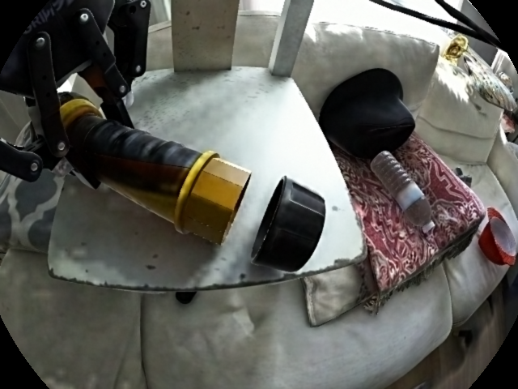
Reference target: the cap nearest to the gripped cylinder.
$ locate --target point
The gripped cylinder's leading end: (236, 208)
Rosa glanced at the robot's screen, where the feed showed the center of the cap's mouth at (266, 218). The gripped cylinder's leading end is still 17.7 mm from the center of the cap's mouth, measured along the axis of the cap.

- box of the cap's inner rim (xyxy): [251, 178, 283, 258]
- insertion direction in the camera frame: [0.93, 0.36, 0.02]
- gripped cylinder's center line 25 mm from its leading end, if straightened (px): (197, 192)
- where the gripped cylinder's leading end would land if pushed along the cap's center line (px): (265, 220)

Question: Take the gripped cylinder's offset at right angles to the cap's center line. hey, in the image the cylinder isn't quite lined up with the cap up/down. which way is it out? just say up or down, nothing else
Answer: down

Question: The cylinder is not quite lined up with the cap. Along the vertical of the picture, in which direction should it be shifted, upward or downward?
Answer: Upward

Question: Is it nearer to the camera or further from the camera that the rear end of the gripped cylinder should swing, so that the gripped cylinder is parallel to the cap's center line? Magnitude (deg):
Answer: 0 degrees

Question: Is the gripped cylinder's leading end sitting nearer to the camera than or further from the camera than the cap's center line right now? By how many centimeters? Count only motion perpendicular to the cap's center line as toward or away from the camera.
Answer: Can't tell exactly from this view: somewhere between 1.00 cm nearer and 1.40 cm further. A closer look or another angle would help.

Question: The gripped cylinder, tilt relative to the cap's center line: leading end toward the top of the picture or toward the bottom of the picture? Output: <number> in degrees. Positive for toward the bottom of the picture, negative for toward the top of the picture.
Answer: 1

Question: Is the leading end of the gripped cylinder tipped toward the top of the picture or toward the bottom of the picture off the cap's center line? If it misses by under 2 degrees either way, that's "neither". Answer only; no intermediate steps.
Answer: neither
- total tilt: 1 degree
